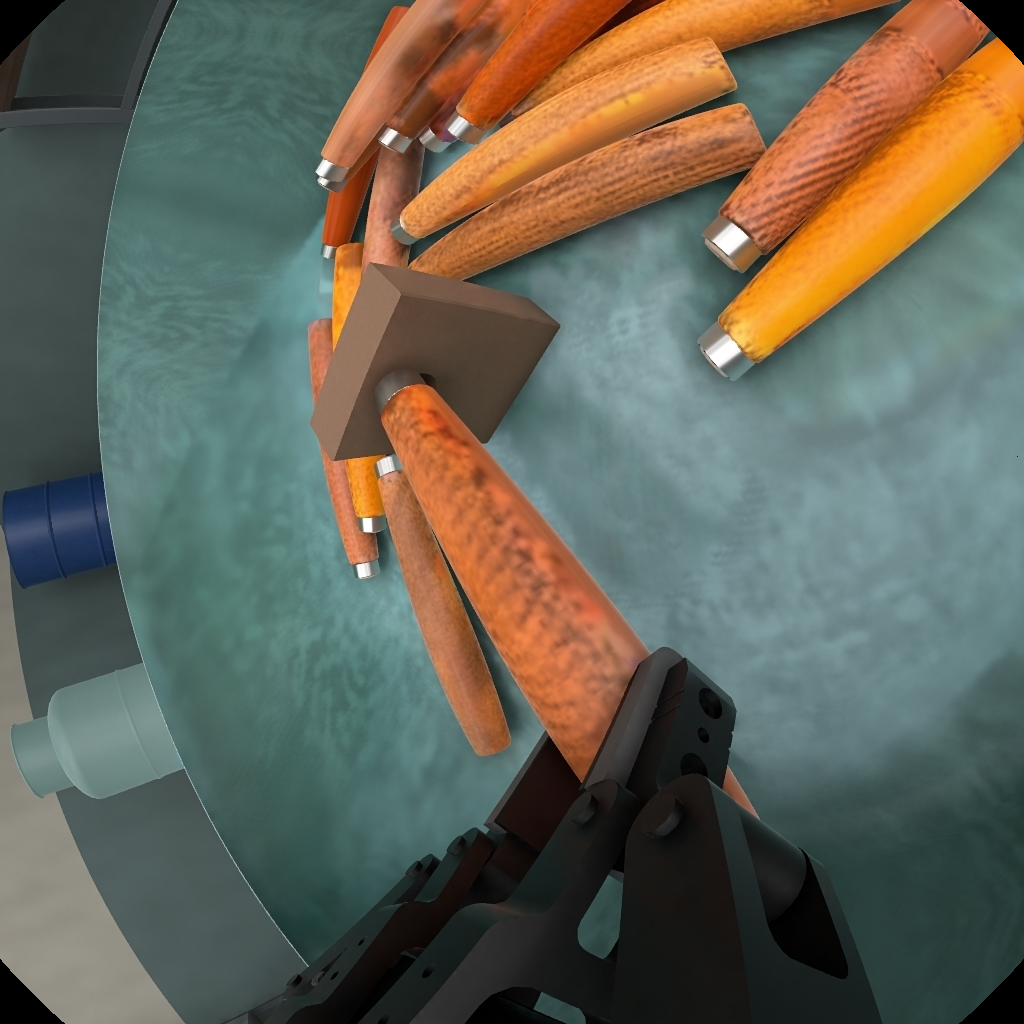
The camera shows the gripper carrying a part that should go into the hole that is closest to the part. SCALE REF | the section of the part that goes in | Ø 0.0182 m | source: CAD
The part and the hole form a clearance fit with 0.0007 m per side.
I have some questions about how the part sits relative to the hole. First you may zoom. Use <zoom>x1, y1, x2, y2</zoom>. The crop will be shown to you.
<zoom>320, 280, 580, 540</zoom>
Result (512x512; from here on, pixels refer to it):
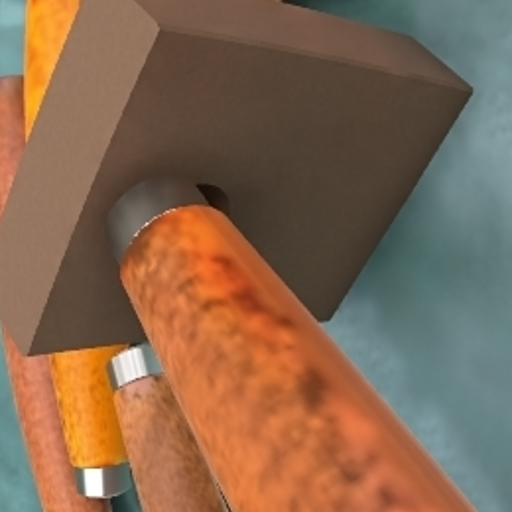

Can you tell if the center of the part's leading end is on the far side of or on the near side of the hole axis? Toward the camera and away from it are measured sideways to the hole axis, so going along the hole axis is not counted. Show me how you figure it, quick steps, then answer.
Leading end at [150, 212], hole at [182, 228]
Gap along the axis ≈ 1.8 mm
Pushed straight in, it lands at [145, 206]
Its miss has a component of 41.0 px to the near side
Scale that way ≈ 3.63 px/mm
Offset = 41.0 / 3.63 = 11.3 mm
Answer: Near side

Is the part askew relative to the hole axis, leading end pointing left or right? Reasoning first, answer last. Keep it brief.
Leading end at [150, 212]
50 mm back along its center line: [294, 434]
If it were straight, that would be at [321, 429]
The difference has a component of 24.0 px left
At about 7.24 px/mm, that's 24.0 / 7.24 = 3.3 mm
Its back end leans asin(3.3 / 50) = 4° that way, so its leading end points right
Answer: Right

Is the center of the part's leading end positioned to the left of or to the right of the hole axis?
Left

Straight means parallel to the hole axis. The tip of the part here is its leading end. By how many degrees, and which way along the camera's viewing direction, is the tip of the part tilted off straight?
5° away from the camera

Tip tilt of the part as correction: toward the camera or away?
As correction, the tip should be tilted 5° toward the camera.

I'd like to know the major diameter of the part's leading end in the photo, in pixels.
103 px

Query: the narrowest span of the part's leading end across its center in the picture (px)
71 px

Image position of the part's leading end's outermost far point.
[171, 239]

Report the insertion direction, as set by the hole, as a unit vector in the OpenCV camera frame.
[-0.60, -0.73, 0.33]
